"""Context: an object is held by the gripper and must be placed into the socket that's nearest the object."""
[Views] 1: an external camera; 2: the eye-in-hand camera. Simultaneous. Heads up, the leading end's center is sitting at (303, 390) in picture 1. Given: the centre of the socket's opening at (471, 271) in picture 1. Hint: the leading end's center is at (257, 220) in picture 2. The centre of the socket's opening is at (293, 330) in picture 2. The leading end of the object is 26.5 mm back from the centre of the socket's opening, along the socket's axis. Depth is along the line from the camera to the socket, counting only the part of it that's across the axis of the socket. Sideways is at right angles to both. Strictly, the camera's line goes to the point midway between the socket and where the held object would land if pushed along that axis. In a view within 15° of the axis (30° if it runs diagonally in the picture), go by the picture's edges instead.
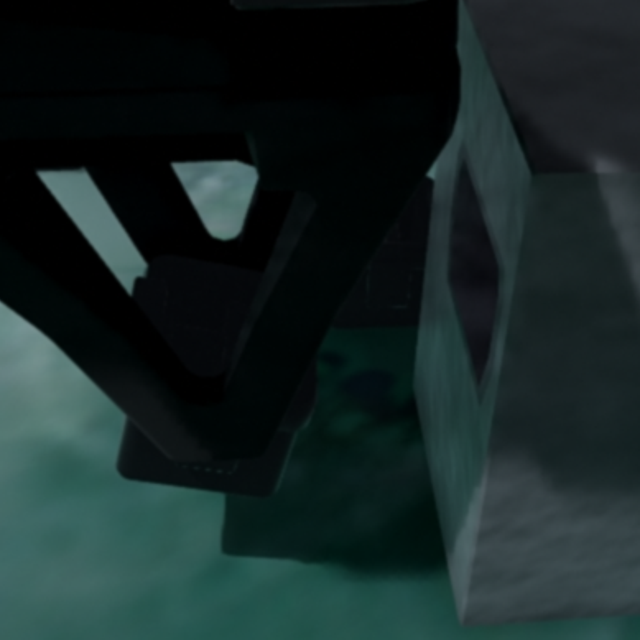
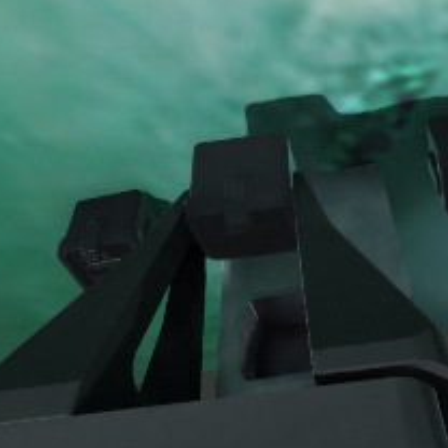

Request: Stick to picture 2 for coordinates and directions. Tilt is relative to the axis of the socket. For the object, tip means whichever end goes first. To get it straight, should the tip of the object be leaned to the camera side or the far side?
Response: Lean it 13° to the camera side.

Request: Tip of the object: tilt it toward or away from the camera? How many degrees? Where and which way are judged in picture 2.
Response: Toward, 13°

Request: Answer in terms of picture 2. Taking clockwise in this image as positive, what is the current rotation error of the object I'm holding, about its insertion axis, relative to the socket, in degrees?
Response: +2°

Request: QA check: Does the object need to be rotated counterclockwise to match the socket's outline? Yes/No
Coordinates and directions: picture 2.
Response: Yes

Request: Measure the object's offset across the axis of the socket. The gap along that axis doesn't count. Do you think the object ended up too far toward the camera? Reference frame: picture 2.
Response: No

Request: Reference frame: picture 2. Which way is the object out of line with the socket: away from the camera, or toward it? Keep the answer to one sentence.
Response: It is out of line away from the camera.
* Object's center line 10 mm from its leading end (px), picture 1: (243, 380)
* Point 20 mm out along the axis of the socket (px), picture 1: (346, 274)
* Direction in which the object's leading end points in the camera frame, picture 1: [0.96, 0.19, 0.22]
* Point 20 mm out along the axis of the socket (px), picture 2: (277, 293)
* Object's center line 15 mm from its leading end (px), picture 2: (247, 196)
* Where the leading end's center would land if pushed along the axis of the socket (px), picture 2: (278, 270)
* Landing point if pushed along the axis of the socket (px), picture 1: (462, 384)
